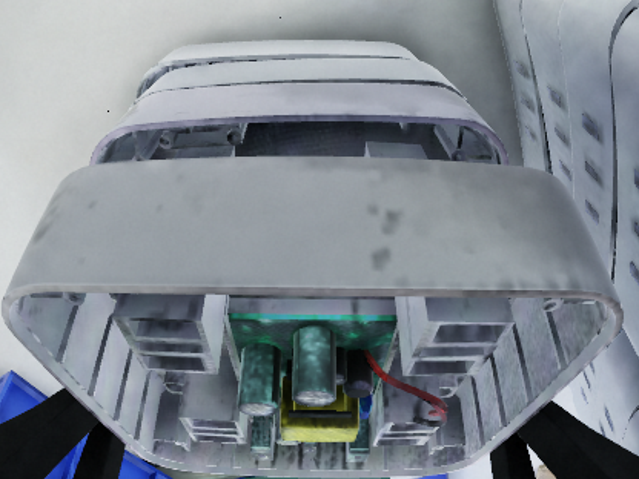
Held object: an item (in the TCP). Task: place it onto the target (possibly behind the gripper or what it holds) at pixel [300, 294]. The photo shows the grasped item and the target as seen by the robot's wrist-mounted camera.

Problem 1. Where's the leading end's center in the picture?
(312, 323)

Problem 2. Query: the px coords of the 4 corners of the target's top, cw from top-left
(73, 130), (522, 121), (444, 398), (164, 399)

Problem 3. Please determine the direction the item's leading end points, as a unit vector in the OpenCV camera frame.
[0.04, -0.81, 0.58]

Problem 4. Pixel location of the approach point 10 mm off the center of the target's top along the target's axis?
(299, 322)

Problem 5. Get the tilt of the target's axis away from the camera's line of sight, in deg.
42 degrees

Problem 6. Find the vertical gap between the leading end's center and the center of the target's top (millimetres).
14.6 mm

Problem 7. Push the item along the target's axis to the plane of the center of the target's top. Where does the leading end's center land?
(311, 281)

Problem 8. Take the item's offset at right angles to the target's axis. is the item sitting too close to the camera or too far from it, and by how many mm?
too close to the camera, 4.5 mm

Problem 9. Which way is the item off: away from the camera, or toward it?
toward

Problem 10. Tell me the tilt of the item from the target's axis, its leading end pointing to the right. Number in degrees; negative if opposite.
0

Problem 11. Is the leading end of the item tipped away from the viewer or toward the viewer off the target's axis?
Toward

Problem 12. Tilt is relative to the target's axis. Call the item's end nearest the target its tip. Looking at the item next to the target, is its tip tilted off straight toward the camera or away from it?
Its tip is tilted off toward the camera.

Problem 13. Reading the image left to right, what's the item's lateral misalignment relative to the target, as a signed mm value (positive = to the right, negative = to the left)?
+2.8 mm

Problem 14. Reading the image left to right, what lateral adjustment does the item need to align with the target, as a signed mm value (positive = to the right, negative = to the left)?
-2.8 mm

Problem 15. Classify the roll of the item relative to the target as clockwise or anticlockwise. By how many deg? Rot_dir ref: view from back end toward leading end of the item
Clockwise, 1 degree
